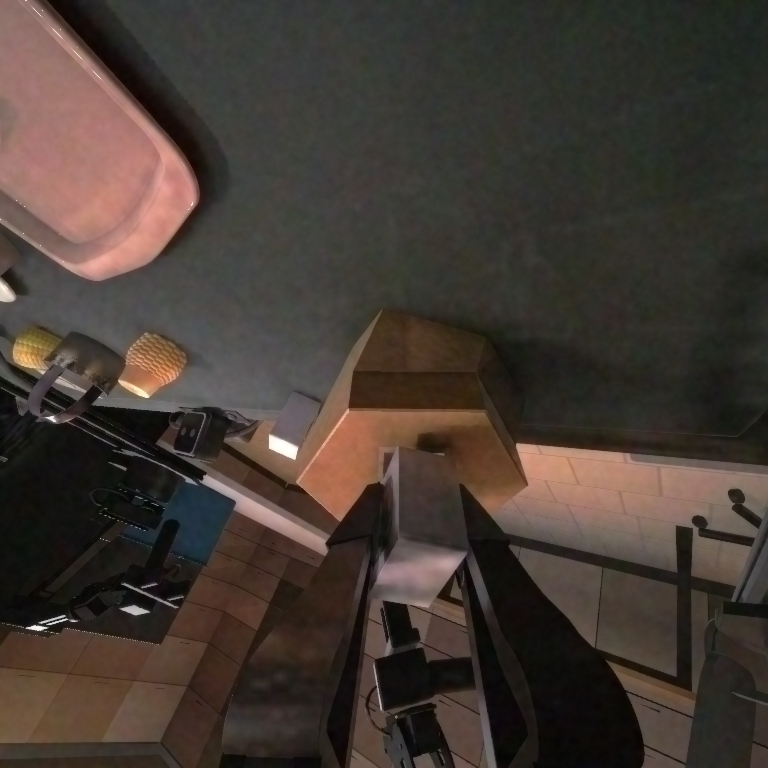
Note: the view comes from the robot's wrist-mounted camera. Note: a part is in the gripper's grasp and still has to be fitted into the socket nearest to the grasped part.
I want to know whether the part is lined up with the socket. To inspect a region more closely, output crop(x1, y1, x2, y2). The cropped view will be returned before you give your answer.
crop(300, 380, 550, 630)
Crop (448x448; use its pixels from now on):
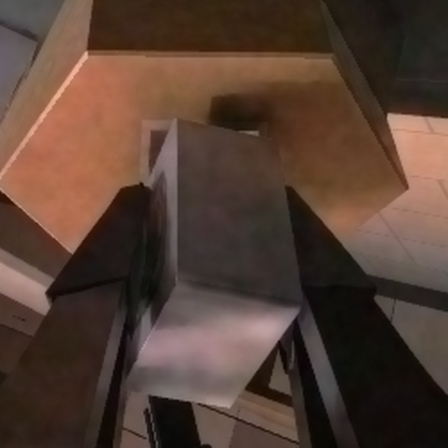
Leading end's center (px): (198, 184)
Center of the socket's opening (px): (200, 187)
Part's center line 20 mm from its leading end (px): (201, 266)
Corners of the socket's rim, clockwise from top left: (148, 129), (261, 131), (245, 238), (148, 236)
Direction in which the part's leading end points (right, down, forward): [0.03, -0.58, 0.81]
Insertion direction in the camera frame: [0.02, -0.62, 0.78]
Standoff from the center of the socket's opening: 5 mm
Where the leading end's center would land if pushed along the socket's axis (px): (197, 164)
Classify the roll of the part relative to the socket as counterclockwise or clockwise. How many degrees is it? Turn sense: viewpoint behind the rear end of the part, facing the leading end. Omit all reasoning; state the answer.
15 deg clockwise
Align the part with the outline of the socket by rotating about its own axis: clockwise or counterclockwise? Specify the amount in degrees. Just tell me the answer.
15 deg counterclockwise
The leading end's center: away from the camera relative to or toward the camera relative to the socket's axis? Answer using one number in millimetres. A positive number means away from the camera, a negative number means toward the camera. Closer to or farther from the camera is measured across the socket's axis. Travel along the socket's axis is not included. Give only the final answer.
-8
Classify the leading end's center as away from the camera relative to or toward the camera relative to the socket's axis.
Toward
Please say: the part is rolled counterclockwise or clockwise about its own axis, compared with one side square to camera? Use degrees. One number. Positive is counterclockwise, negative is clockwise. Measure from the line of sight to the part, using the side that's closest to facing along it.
-19
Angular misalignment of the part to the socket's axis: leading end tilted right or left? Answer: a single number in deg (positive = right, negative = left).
0
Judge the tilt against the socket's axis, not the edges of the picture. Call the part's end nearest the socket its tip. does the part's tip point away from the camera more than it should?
yes
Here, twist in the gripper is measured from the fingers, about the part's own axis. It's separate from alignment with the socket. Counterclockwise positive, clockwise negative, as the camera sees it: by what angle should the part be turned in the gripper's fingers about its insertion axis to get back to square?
17°
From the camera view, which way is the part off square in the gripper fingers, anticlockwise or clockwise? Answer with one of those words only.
clockwise
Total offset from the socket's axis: 8 mm
